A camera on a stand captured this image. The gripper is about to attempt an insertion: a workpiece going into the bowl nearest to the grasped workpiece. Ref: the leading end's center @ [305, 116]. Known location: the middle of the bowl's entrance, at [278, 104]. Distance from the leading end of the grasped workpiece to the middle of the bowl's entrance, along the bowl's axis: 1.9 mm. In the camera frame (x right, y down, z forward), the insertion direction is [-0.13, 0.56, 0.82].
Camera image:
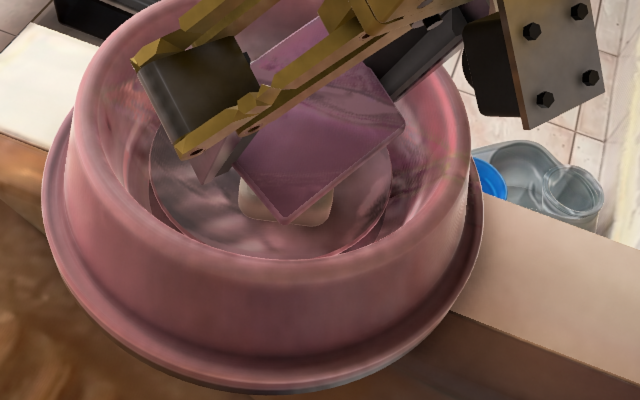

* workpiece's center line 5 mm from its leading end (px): [306, 107]
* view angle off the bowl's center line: 42°
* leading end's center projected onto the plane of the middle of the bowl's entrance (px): [304, 119]
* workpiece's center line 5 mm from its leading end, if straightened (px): [306, 107]
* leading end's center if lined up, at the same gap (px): [278, 101]
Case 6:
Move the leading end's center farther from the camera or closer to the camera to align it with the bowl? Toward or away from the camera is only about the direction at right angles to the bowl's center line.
farther
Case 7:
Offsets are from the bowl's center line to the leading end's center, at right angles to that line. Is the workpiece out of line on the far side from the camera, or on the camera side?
On the camera side, 5.7 mm.
